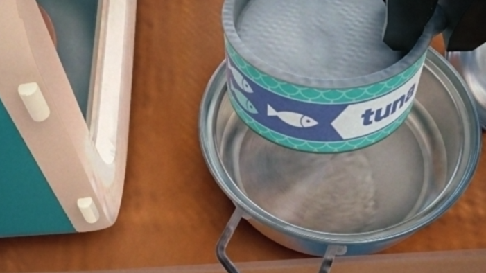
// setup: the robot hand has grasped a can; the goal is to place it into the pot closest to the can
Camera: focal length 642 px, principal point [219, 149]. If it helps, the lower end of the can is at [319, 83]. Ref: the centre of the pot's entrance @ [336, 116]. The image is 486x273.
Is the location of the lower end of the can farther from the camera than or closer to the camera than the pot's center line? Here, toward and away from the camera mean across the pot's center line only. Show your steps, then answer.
Bottom at [319, 83], pot at [336, 116]
Gap along the axis ≈ 13.4 mm
Pushed straight in, it lands at [316, 106]
Its miss has a component of 7.5 px farther from the camera
Scale that way ≈ 2.19 px/mm
Offset = 7.5 / 2.19 = 3.4 mm
=> farther
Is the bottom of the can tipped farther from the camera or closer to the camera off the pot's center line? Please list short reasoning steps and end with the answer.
If it were straight, the can would be seen about 39° from end-on
It's seen about 45° from end-on
Its rear end leans 45 - 39 = 6° farther from the camera, so its bottom points closer to the camera
=> closer
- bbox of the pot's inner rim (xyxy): [202, 19, 476, 237]
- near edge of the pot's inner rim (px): [322, 237]
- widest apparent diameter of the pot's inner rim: 275 px
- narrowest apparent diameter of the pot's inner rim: 216 px
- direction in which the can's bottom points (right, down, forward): [0.05, 0.62, 0.78]
